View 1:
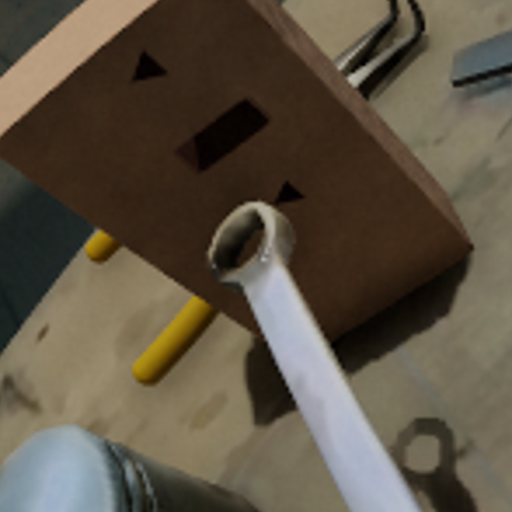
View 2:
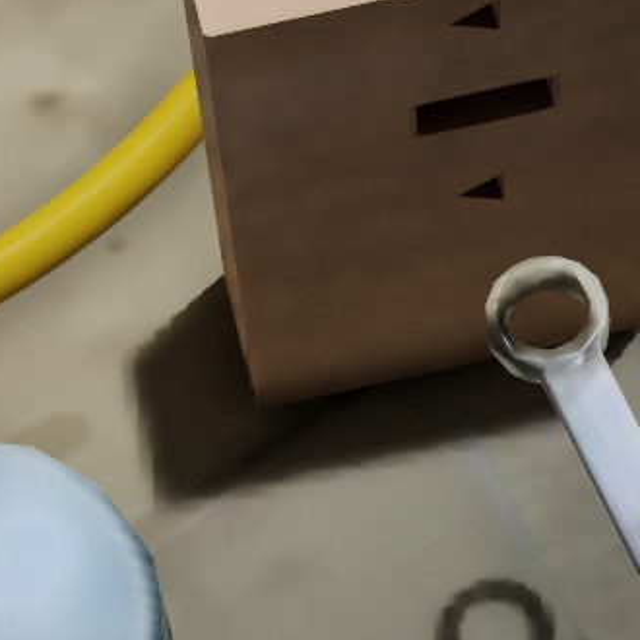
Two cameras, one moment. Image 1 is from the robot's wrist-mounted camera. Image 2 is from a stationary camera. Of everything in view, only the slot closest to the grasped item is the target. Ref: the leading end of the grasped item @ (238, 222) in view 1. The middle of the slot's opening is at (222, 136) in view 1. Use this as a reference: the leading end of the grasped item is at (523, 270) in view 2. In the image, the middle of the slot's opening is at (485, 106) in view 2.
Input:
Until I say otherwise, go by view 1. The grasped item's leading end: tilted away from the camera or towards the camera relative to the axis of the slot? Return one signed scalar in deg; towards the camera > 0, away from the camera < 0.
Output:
-6
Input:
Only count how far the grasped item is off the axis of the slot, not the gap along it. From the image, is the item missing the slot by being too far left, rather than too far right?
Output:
Yes
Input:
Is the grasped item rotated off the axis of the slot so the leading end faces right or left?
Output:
left
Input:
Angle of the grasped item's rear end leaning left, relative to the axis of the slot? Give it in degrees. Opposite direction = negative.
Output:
-8
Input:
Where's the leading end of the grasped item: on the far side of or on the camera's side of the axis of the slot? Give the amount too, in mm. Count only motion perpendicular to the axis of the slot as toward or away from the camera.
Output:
far side, 0.6 mm
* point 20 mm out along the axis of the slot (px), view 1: (237, 198)
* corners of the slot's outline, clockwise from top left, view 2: (415, 106), (553, 75), (553, 107), (417, 137)
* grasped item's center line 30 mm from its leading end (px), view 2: (616, 452)
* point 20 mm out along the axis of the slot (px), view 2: (519, 230)
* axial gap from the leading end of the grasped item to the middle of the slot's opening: 26.1 mm
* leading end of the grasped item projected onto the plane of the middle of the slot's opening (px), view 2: (477, 108)
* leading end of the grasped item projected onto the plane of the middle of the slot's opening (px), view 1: (219, 139)
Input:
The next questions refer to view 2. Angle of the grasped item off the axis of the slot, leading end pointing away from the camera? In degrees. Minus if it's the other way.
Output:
0
